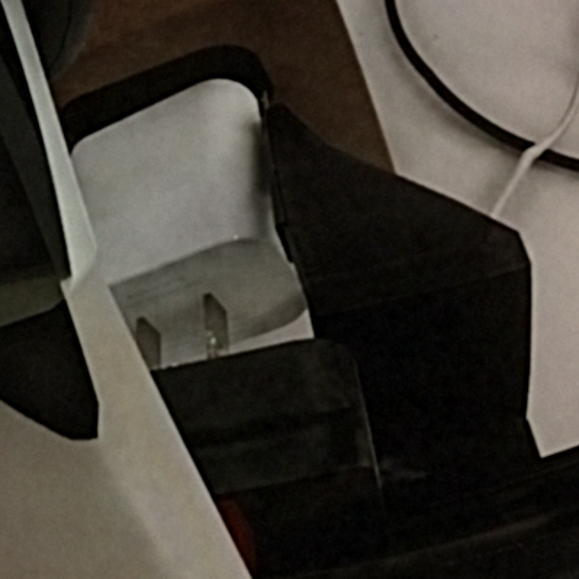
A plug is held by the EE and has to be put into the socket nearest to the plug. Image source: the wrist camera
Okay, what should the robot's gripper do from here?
Swing the plug's rear end 4° right and 19° farther from the camera, pivoting on its leading end. Turn it 4° clockwise, as seen from its rear end. Shift the plug 8.1 mm closer to the camera. Then push it straight in.
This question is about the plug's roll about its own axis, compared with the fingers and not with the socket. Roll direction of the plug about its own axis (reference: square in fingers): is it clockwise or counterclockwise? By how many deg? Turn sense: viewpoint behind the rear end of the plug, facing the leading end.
counterclockwise, 11°
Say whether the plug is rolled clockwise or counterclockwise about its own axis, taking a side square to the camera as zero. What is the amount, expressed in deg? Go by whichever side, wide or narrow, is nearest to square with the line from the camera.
counterclockwise, 27°
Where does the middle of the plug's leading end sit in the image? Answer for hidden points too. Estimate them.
[173, 153]
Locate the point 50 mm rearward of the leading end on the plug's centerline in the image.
[182, 354]
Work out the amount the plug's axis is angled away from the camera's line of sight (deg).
41°
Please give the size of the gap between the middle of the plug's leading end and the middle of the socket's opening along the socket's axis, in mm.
6.5 mm
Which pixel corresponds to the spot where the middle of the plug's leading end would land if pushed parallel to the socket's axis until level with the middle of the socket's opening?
[169, 128]
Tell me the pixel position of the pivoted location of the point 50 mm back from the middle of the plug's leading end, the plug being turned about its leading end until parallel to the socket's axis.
[207, 388]
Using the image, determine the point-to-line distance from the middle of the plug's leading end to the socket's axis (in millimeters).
8.1 mm
